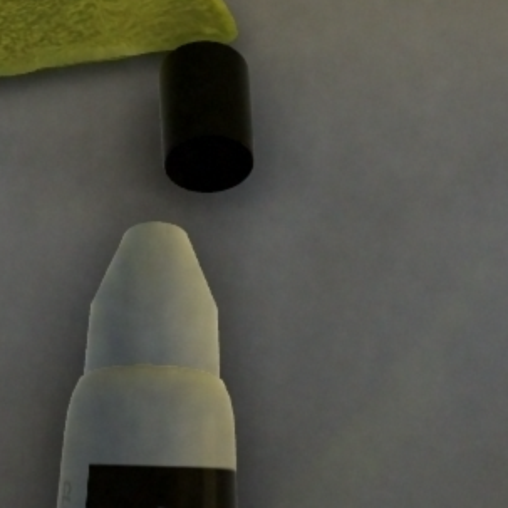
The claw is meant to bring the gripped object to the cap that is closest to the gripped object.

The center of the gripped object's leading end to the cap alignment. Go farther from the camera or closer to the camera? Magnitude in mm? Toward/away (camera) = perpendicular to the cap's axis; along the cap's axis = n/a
9.9 mm farther
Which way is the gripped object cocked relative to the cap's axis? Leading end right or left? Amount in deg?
1° left
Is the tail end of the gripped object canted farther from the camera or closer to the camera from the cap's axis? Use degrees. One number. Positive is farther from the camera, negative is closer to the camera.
0
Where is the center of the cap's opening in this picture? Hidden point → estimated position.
[209, 164]
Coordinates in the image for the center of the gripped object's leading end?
[155, 239]
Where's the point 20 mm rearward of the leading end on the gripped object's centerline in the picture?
[151, 395]
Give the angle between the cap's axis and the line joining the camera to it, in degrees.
50
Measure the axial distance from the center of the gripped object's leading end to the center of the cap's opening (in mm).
20.5
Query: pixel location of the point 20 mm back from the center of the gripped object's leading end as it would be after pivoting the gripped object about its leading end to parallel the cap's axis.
[149, 395]
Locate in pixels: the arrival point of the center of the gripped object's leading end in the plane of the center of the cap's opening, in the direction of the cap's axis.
[159, 123]
